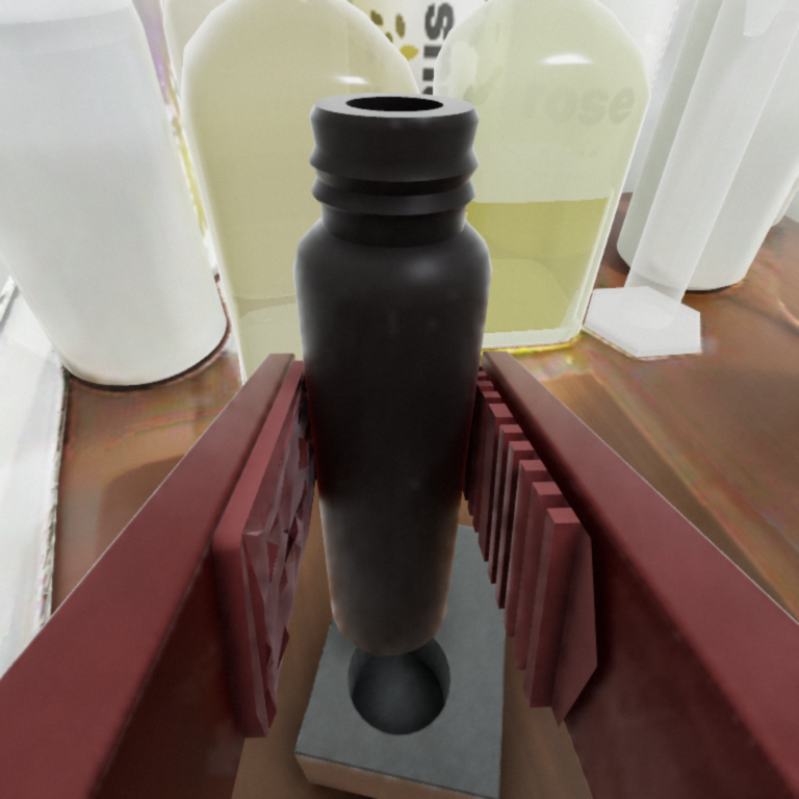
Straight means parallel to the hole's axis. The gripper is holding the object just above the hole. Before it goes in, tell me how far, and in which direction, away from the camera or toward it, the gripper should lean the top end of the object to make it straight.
7 degrees, toward the camera
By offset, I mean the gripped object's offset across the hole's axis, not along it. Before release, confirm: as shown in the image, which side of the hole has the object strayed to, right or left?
Left
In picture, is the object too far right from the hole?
No
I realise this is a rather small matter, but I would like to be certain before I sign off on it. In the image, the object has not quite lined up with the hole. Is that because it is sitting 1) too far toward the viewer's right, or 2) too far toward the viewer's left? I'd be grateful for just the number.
2
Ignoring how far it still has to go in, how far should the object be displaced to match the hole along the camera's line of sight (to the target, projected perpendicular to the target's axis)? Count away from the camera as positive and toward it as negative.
-4.9 mm
